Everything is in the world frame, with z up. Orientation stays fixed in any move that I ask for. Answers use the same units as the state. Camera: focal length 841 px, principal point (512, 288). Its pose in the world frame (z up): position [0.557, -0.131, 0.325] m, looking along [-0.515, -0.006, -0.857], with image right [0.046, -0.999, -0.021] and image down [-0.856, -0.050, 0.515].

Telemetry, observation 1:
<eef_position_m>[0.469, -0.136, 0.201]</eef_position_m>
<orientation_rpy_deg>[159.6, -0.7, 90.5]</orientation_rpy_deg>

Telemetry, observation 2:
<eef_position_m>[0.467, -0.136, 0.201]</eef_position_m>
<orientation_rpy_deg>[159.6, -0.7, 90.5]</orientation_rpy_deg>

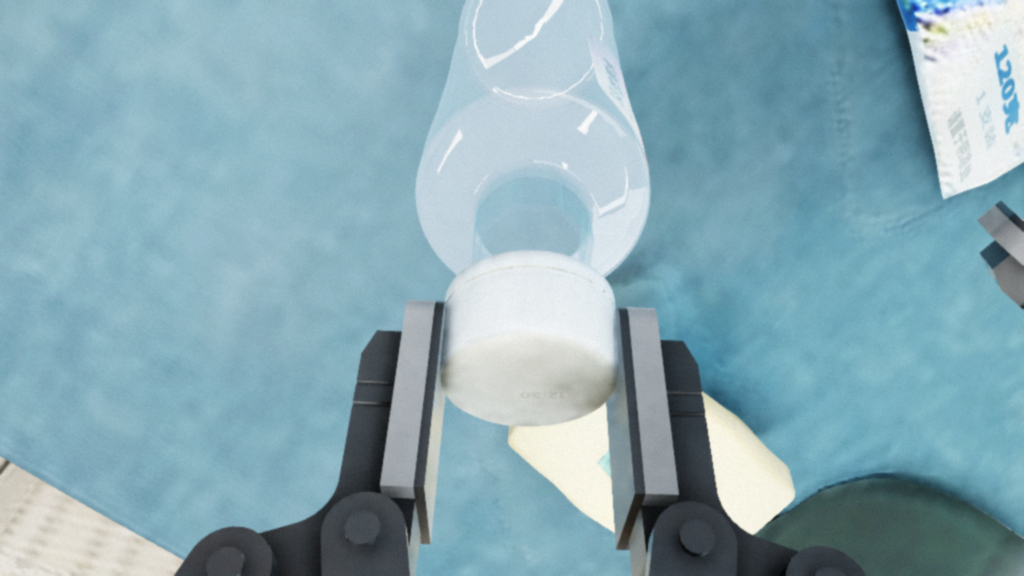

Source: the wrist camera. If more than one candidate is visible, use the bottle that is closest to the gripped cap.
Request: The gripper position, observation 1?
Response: [0.469, -0.136, 0.201]

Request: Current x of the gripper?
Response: 0.467
